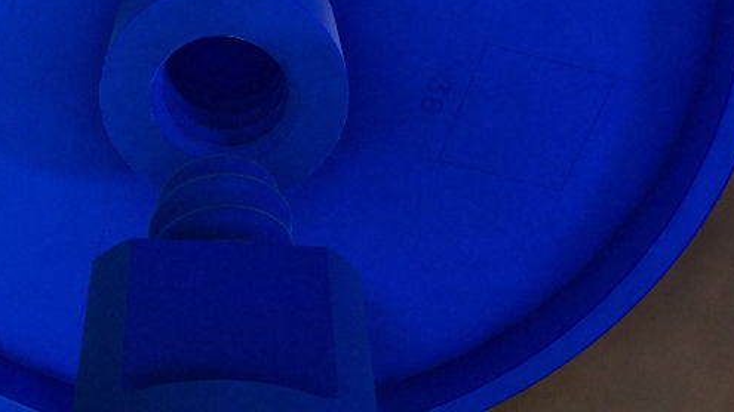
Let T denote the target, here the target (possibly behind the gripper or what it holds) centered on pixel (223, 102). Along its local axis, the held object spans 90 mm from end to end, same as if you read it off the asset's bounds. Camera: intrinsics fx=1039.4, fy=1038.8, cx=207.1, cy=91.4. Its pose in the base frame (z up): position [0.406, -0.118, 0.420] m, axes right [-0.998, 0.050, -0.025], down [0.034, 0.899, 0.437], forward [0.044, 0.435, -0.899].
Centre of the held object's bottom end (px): (221, 189)
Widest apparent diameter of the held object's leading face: 112 px
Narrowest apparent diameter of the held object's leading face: 78 px
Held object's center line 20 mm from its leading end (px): (221, 289)
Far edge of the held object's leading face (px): (220, 227)
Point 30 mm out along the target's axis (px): (220, 192)
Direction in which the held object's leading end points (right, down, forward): [0.01, -0.65, 0.76]
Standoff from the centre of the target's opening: 21 mm
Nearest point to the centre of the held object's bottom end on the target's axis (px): (221, 164)
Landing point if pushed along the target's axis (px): (223, 125)
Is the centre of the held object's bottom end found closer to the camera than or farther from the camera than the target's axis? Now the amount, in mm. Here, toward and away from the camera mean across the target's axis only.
5 mm farther
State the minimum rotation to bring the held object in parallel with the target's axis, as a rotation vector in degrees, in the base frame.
[14, 0, 0]
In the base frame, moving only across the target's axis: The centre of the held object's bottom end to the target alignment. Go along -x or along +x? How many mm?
0 mm
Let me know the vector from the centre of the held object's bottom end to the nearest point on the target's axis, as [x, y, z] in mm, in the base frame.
[-0.2, -4.5, 0.0]
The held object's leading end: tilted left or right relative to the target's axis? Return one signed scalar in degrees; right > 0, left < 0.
-1
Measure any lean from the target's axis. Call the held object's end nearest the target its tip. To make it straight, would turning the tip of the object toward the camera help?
No
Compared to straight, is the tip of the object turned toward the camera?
Yes
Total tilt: 14°
